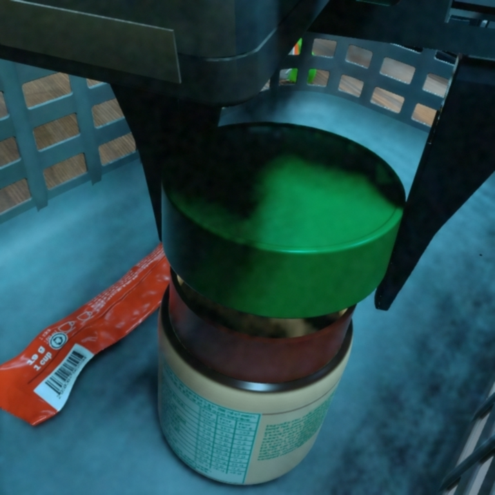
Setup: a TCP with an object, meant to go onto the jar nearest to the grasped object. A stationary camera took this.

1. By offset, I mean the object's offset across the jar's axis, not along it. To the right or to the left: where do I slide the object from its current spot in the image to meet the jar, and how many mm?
To the left, 1 mm
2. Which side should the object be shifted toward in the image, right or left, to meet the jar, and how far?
Left, 1 mm
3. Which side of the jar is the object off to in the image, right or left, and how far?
Right, 1 mm
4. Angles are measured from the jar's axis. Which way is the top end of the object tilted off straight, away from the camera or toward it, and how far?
Away from the camera, 2 degrees
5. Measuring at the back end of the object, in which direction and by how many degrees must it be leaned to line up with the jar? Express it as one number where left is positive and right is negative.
-2°
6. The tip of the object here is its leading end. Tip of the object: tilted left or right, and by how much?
Right by 2°
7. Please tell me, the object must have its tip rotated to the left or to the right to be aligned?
To the left.
